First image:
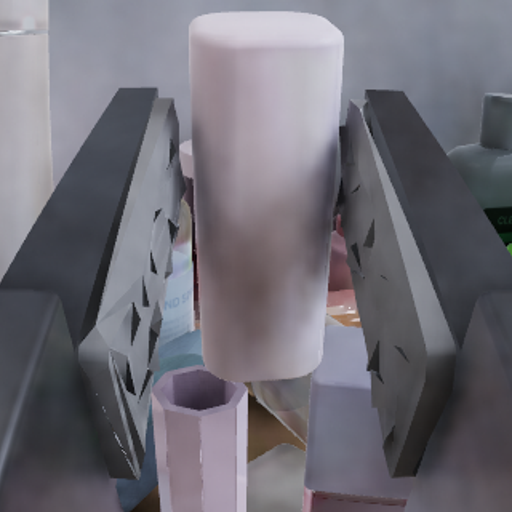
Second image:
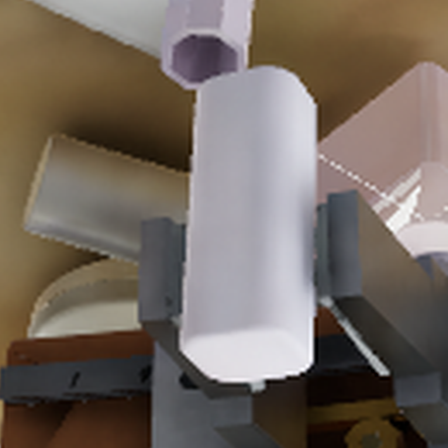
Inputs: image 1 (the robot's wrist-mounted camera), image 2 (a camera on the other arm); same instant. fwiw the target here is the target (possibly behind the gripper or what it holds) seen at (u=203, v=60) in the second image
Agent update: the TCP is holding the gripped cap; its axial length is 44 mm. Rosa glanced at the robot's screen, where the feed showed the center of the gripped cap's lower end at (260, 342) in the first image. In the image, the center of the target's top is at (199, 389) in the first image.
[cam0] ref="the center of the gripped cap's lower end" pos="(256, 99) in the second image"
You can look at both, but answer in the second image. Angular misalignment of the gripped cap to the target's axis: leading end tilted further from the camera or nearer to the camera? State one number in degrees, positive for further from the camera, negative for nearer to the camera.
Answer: -11

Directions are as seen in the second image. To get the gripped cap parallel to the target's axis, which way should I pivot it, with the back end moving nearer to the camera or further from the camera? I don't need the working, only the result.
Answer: Nearer

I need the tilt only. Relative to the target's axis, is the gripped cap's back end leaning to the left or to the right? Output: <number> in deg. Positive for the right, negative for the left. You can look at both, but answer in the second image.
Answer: 3

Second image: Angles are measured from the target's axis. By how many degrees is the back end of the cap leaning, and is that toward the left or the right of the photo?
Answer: 3°, toward the right.

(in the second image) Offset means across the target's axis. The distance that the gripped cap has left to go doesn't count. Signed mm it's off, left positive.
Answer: -8.9 mm

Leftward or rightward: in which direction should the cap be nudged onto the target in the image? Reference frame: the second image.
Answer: Leftward

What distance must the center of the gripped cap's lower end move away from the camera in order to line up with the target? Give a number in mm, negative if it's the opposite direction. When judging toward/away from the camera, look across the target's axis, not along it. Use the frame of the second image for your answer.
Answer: 1.6

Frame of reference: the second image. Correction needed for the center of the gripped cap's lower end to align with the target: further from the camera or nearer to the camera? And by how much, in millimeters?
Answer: 1.6 mm further

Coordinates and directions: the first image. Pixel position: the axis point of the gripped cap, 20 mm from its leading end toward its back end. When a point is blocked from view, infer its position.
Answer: (261, 215)

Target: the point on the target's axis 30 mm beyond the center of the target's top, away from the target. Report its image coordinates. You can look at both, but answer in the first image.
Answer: (195, 191)

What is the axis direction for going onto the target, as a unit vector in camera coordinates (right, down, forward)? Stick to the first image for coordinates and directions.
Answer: [-0.03, 0.96, 0.27]

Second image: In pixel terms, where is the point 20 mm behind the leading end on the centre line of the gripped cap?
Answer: (252, 212)

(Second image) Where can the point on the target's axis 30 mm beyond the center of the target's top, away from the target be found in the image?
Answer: (182, 201)

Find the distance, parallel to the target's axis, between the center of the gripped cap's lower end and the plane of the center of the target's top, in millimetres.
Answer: 9.1 mm

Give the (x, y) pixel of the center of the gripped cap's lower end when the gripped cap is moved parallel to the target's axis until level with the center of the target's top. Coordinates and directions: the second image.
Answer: (260, 59)

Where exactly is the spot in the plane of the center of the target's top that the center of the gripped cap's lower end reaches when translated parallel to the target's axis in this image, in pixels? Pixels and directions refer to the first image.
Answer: (259, 397)

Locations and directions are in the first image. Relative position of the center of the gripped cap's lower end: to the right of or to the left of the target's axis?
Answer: Right

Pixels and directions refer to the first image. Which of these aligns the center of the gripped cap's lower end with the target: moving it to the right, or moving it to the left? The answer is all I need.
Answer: Left

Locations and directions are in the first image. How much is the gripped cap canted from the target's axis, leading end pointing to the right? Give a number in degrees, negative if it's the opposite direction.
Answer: 1
